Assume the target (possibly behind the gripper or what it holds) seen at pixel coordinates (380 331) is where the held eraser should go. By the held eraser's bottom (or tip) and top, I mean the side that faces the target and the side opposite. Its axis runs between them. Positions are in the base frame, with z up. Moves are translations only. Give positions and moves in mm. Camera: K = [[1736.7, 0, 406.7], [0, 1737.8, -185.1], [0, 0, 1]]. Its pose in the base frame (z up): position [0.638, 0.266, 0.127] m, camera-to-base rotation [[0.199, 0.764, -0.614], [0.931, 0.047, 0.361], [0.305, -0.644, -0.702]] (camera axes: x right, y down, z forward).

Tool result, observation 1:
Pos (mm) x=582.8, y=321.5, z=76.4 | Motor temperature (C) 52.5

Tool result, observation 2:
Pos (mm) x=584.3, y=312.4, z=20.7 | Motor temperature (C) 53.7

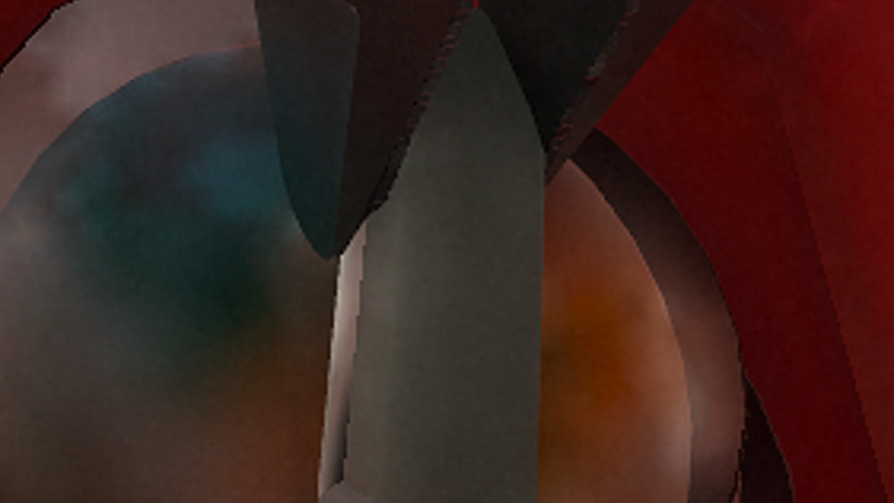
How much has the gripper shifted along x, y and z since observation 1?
x=1.5, y=-9.1, z=-55.7
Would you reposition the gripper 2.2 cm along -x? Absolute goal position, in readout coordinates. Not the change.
x=562.3, y=312.4, z=20.7
